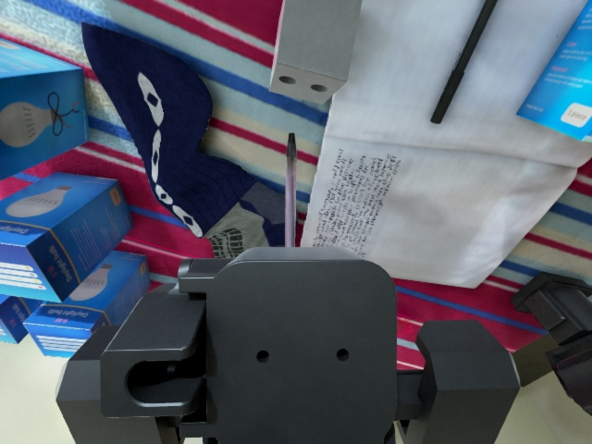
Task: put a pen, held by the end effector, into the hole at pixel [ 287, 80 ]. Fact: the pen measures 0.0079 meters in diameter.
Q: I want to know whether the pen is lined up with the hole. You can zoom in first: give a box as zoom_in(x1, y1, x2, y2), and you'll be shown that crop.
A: zoom_in(220, 50, 360, 190)
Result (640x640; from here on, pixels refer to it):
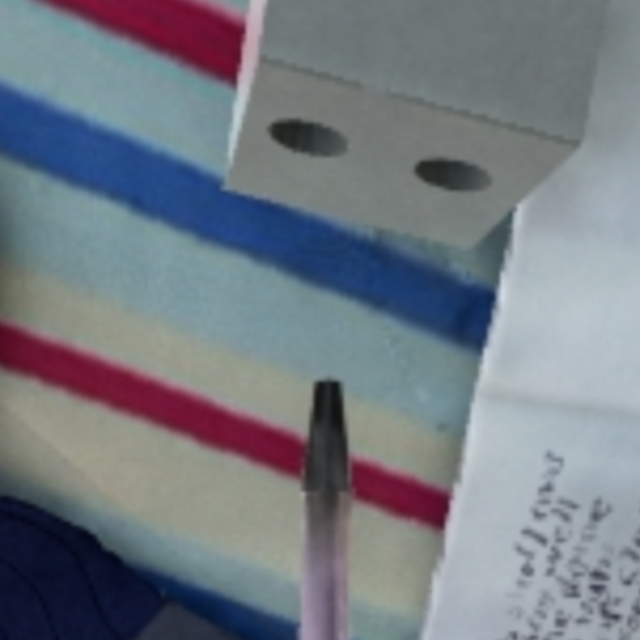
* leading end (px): [328, 375]
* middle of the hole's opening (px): [309, 138]
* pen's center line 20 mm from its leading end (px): [326, 513]
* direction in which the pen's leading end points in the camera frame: [0.02, -0.98, -0.20]
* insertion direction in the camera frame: [0.17, -0.97, -0.15]
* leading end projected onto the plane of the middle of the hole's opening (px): [361, 166]
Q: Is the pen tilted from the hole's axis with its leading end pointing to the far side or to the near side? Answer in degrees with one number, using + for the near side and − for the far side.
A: 2.3
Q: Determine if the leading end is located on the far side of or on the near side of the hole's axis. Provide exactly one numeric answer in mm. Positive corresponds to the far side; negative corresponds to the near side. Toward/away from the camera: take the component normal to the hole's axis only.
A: 6.3
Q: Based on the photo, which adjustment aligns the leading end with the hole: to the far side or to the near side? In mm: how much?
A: 6.3 mm to the near side
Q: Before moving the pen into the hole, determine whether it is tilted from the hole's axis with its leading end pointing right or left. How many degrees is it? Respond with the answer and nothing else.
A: 8.6° left
